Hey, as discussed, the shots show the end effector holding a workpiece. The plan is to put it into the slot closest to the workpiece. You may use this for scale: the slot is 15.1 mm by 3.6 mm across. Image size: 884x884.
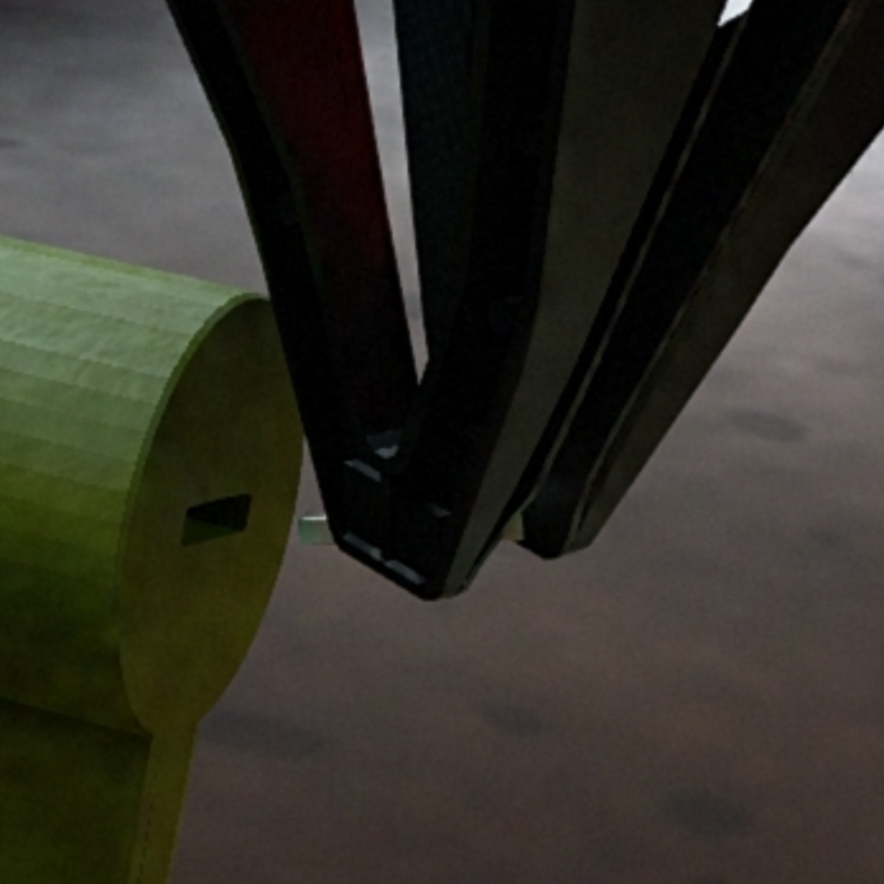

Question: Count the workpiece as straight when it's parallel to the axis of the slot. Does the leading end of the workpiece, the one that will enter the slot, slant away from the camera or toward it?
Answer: toward

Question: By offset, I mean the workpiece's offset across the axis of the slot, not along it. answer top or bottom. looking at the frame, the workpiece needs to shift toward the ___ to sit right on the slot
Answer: bottom

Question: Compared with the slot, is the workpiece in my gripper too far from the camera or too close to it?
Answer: It's too far from the camera.

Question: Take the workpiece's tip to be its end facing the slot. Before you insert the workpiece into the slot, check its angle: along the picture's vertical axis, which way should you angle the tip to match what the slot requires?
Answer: Up
